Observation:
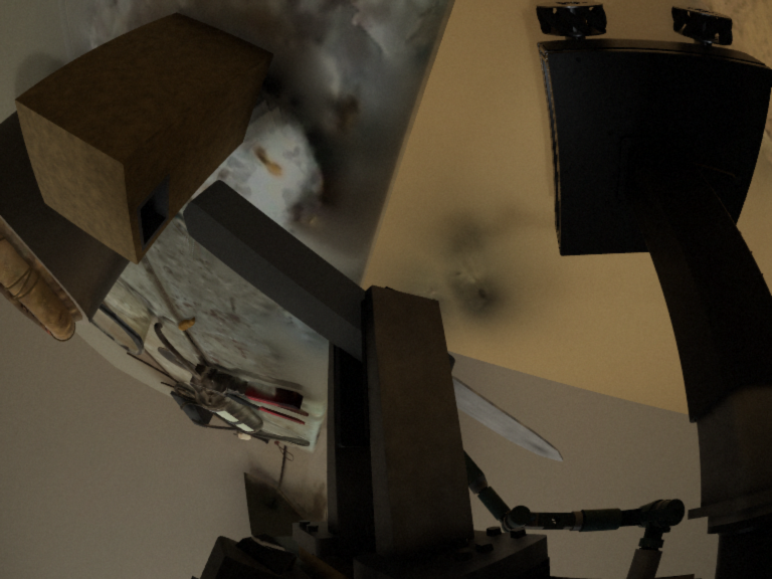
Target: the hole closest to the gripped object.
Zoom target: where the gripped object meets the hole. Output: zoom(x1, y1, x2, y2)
zoom(70, 60, 400, 390)
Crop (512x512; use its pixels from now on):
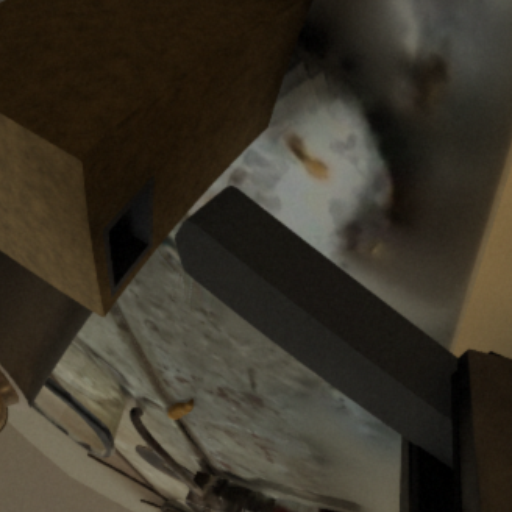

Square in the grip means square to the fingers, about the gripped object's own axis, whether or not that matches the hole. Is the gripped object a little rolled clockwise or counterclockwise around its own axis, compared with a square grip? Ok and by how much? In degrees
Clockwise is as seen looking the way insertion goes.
2.2° counterclockwise

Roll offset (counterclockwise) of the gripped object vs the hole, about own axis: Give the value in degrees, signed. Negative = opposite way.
1.2

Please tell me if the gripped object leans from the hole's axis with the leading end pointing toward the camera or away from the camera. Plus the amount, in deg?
5.3° away

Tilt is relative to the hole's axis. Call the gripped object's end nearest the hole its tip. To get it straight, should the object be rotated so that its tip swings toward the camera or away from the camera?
Toward the camera
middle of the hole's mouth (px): [130, 238]
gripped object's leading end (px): [195, 219]
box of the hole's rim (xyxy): [108, 187, 149, 287]
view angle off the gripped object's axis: 66.8°

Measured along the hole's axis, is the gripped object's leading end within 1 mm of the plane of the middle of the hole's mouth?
no
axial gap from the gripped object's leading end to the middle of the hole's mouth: 10.6 mm
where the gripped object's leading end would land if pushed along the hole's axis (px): [155, 197]
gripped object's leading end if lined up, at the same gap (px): [170, 262]
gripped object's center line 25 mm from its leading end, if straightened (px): [298, 277]
